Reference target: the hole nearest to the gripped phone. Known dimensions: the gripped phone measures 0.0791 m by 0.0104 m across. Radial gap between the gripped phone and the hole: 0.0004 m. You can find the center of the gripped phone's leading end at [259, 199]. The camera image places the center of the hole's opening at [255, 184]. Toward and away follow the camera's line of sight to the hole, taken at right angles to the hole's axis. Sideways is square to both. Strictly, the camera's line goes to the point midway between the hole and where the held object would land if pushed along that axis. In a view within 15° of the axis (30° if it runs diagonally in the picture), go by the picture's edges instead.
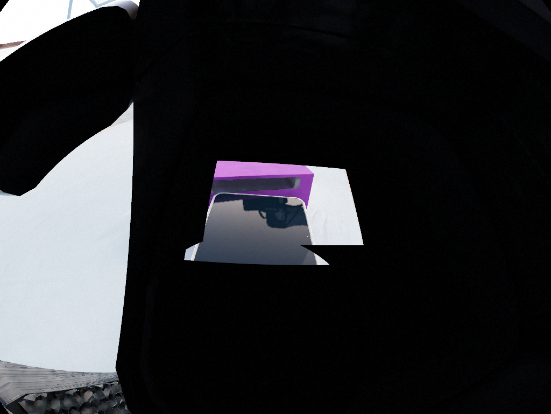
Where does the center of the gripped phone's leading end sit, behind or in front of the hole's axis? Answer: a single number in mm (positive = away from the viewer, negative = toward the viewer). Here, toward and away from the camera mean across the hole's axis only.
+7.1

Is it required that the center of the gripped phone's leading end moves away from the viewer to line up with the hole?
No

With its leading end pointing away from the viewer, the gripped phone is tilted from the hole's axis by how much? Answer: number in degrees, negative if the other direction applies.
+7.2

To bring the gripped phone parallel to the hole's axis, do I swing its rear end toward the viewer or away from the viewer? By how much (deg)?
Away, 7.2°

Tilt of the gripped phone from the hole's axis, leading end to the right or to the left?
Right

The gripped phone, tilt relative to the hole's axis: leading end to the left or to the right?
Right

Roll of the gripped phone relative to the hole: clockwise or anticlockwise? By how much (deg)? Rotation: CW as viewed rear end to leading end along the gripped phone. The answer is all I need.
Anticlockwise, 1.2°
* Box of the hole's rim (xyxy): [211, 177, 296, 192]
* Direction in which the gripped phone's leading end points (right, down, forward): [-0.03, -0.54, 0.84]
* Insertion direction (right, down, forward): [-0.32, -0.52, 0.79]
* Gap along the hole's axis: 12.8 mm
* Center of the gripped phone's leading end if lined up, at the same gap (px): [259, 191]
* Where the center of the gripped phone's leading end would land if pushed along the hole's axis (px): [255, 192]
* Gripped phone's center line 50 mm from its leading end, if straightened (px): [277, 233]
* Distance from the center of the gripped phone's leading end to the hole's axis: 7.8 mm
